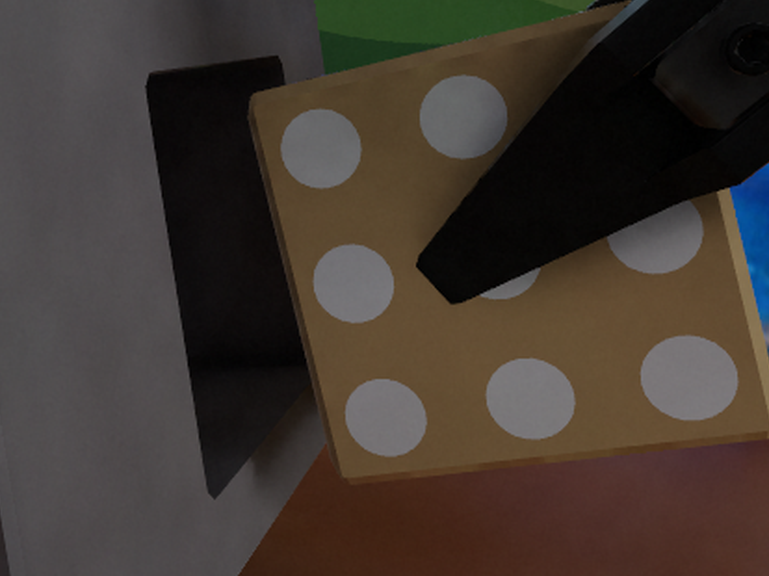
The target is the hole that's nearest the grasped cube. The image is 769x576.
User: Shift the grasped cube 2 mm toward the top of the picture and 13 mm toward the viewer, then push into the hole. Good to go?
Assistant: No. Tilt the grasped cube's tail end 7° toward the bottom of the picture and 7° toward the viewer, pivoting on its leading end. Then make that move, and slide it straight in.
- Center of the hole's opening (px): (251, 244)
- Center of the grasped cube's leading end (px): (315, 253)
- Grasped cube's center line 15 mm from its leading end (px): (412, 235)
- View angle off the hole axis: 69°
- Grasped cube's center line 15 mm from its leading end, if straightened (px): (412, 247)
